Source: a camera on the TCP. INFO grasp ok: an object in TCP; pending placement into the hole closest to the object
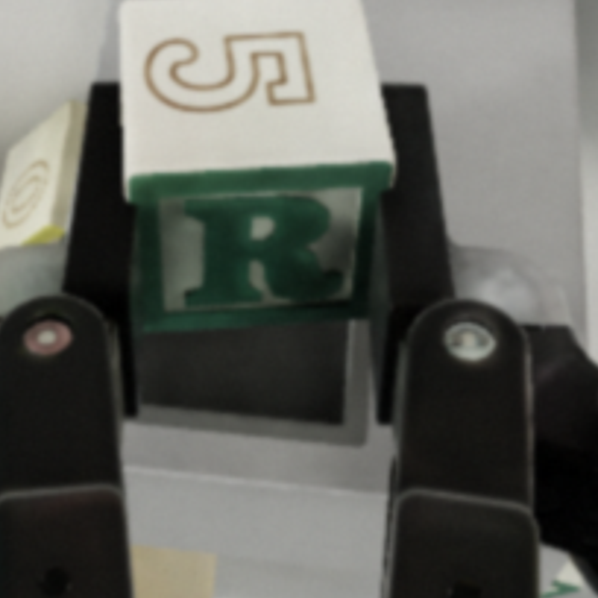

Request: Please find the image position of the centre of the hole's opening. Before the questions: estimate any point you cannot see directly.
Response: (244, 311)
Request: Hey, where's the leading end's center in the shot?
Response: (246, 236)
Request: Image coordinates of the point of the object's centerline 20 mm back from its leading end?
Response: (247, 132)
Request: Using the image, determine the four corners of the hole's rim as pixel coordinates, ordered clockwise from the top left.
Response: (152, 208), (358, 227), (347, 426), (122, 402)
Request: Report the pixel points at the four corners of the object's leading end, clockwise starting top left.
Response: (130, 159), (344, 147), (376, 322), (135, 336)
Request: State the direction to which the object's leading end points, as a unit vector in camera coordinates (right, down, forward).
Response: [0.03, 0.71, 0.70]
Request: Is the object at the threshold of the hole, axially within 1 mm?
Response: No
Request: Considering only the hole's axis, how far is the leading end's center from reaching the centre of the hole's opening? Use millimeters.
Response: 20 mm
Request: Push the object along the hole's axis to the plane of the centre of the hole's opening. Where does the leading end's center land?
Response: (246, 299)
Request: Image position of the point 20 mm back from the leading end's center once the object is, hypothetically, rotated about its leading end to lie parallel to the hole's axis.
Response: (246, 158)
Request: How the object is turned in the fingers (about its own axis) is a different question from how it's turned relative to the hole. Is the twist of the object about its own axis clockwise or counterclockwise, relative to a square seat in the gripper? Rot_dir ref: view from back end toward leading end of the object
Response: Counterclockwise
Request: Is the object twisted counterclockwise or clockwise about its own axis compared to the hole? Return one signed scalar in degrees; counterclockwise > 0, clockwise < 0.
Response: +10
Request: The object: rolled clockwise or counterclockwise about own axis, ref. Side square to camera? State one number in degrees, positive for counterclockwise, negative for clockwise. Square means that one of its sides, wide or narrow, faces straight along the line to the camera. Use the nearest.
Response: +5
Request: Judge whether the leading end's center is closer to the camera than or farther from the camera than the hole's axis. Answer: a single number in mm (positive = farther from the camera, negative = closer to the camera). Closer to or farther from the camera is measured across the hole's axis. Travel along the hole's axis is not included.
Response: +2
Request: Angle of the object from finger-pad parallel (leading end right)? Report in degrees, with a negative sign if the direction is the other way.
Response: 0
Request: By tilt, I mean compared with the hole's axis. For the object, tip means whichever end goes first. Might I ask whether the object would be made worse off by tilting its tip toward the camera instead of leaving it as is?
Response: Yes
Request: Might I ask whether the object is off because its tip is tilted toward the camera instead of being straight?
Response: Yes
